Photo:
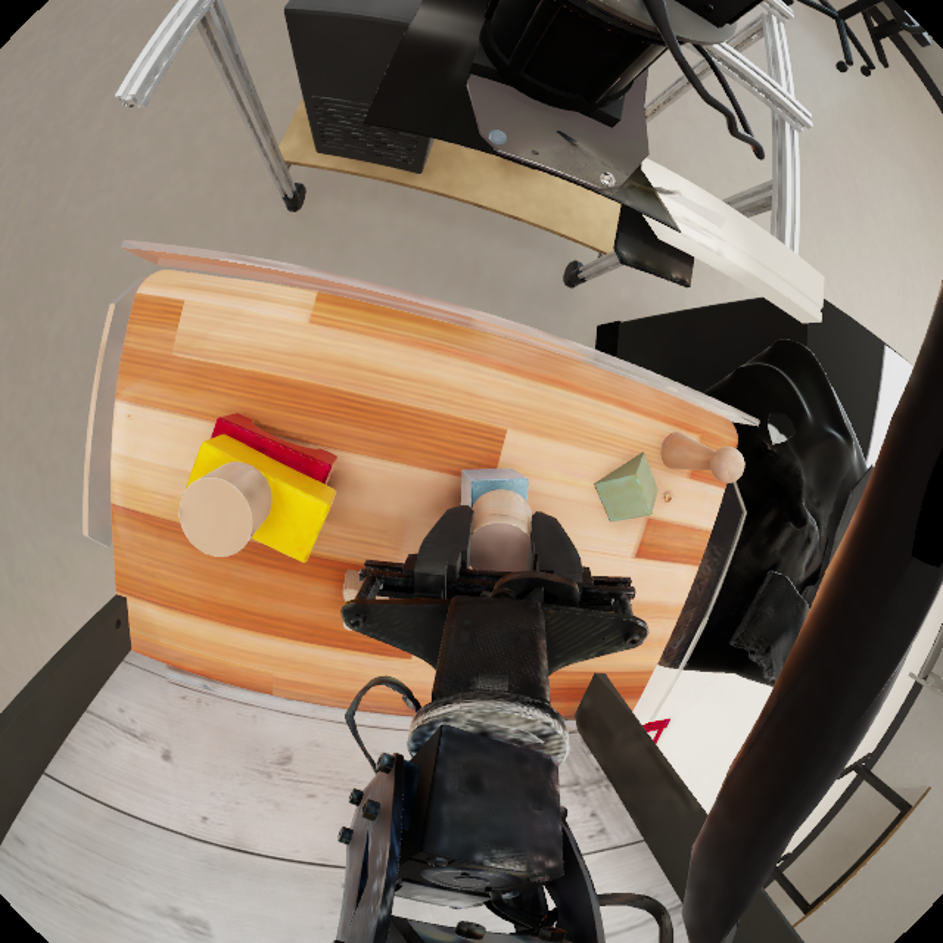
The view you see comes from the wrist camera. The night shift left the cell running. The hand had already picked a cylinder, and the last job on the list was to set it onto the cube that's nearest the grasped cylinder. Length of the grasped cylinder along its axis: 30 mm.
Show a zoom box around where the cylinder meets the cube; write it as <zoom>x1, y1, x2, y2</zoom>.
<zoom>410, 450, 560, 600</zoom>
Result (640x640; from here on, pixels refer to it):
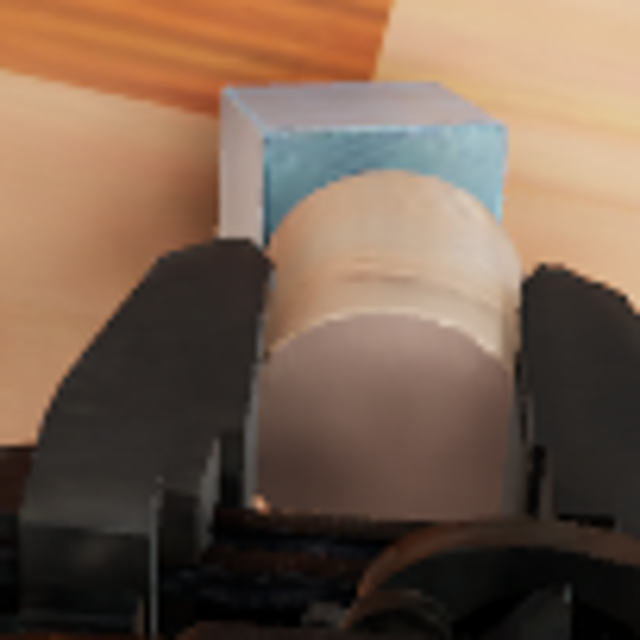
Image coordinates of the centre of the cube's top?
(383, 255)
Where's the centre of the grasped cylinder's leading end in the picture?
(391, 287)
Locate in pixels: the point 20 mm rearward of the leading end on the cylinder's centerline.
(386, 383)
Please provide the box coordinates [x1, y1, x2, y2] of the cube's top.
[256, 123, 510, 386]
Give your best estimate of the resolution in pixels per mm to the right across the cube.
8.3
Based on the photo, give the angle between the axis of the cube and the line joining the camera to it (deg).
23
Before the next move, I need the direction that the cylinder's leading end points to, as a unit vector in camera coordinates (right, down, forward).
[0.08, -0.39, 0.92]
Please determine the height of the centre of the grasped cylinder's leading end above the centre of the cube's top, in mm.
10
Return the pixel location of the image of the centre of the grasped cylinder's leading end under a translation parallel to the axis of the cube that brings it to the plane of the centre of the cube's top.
(367, 261)
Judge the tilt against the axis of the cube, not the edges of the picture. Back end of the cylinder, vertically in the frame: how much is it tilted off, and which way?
11°, down
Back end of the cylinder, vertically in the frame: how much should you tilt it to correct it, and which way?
11°, up
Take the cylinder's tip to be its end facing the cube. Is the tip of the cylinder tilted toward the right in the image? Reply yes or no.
yes
